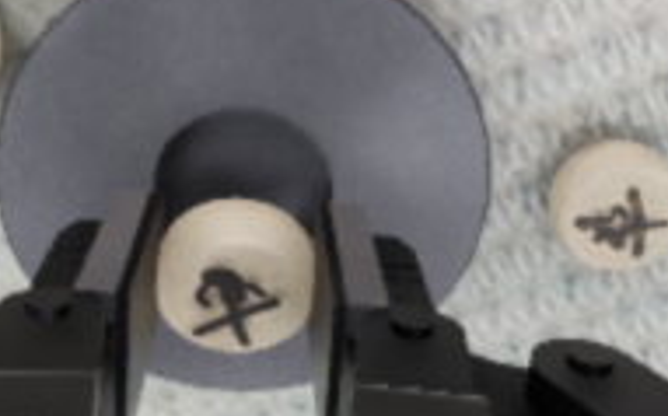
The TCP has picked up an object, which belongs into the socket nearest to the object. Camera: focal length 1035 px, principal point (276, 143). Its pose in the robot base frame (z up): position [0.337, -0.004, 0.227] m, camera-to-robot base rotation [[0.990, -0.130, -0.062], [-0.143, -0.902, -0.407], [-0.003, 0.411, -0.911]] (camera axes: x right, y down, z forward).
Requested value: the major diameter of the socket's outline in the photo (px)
180

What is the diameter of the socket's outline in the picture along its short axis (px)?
159

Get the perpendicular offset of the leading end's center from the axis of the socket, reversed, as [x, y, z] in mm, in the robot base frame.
[1.1, 4.5, 0.0]

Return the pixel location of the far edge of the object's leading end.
(233, 306)

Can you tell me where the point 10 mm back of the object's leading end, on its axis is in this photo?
(234, 298)

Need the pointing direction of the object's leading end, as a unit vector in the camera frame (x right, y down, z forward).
[0.01, -0.60, 0.80]

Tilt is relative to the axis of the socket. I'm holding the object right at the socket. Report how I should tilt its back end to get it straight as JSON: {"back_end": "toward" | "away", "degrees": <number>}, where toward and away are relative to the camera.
{"back_end": "toward", "degrees": 12}

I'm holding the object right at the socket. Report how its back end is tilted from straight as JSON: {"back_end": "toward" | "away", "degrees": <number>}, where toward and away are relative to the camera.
{"back_end": "away", "degrees": 12}

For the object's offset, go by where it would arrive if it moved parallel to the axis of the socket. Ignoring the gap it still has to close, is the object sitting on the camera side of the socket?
No

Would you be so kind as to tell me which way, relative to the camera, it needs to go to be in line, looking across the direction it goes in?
Toward the camera

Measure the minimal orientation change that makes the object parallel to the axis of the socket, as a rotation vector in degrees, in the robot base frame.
[-12, 2, 0]

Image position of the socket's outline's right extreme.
(331, 197)

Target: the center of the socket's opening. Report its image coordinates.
(242, 191)

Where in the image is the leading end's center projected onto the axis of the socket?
(239, 227)

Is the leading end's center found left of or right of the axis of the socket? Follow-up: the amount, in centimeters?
0.0 cm

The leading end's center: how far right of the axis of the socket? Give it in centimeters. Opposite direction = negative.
0.0

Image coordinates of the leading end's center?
(237, 252)

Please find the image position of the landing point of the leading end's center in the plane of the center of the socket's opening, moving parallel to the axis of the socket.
(240, 215)
